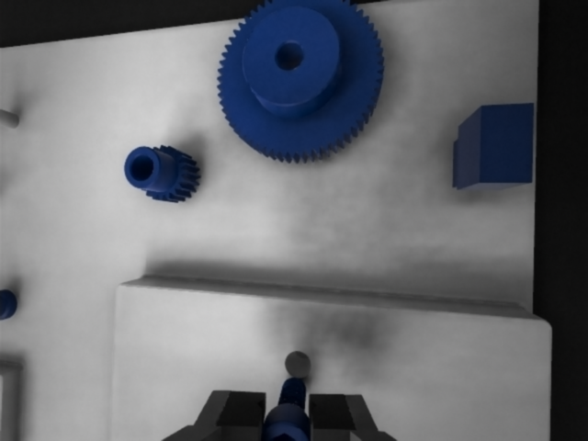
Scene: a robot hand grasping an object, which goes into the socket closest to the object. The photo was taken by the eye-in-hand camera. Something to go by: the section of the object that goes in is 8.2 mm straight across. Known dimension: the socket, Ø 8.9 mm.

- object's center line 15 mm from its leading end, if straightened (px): (283, 419)
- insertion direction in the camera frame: [0.19, 0.02, 0.98]
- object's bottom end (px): (294, 389)
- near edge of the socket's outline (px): (302, 352)
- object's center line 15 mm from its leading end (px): (289, 416)
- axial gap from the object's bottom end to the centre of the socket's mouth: 1.4 mm
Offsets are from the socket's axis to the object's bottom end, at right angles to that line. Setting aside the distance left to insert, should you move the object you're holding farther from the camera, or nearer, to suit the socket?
Nearer
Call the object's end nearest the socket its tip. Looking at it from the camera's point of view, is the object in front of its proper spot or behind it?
behind
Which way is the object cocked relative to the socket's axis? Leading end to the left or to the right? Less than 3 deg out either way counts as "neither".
left
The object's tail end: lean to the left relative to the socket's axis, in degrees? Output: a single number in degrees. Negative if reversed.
-5
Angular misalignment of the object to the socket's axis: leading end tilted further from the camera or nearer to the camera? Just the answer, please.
further
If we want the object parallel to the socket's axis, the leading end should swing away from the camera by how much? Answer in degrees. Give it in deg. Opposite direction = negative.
-6
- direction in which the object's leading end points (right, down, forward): [0.08, 0.09, 0.99]
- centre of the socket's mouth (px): (298, 364)
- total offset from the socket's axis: 7.8 mm
